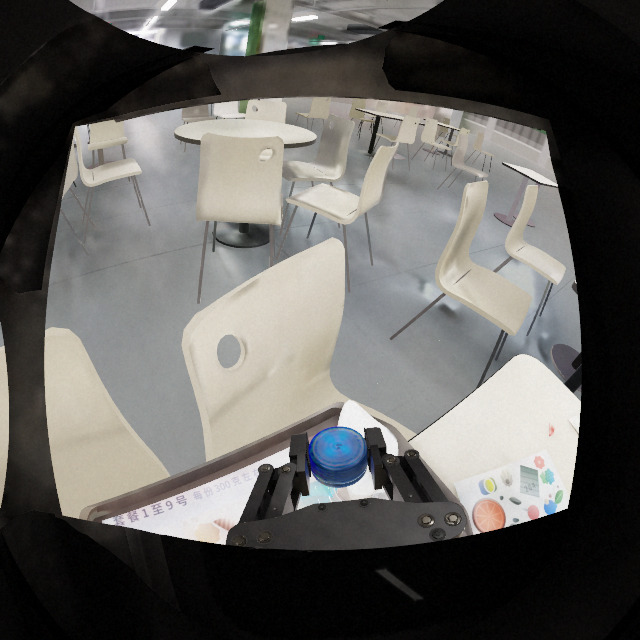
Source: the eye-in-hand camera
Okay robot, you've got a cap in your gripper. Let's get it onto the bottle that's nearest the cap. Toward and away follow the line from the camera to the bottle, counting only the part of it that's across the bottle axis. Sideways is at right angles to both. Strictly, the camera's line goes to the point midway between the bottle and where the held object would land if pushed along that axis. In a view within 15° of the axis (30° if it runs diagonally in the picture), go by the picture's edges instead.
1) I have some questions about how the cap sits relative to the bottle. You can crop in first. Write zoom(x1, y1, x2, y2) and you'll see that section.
zoom(220, 400, 380, 560)
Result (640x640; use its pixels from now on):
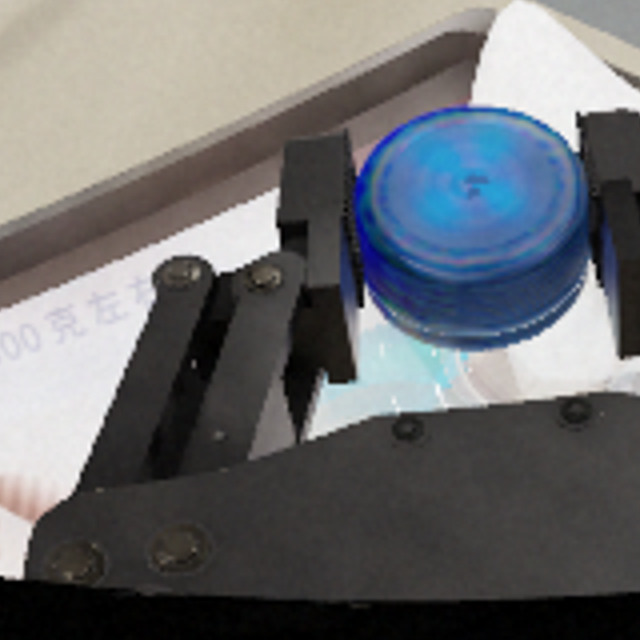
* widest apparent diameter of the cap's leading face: 227 px
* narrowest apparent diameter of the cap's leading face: 177 px
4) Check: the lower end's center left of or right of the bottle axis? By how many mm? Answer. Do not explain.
left, 15.1 mm
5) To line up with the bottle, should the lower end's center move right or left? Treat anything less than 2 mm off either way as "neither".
right
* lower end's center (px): (475, 260)
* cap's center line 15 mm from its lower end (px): (471, 194)
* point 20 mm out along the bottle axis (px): (606, 262)
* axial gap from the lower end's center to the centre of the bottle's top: 13.8 mm
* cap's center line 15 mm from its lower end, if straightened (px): (500, 218)
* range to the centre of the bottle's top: 20.2 cm
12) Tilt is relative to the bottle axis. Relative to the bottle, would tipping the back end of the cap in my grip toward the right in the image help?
Yes
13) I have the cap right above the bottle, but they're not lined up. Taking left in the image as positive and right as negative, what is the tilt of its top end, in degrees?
20°
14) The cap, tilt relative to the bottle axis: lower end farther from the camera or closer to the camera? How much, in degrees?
closer, 5 deg
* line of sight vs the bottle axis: 26 deg
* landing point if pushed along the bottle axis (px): (456, 294)
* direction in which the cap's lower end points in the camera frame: [0.08, 0.88, 0.47]
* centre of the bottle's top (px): (567, 311)
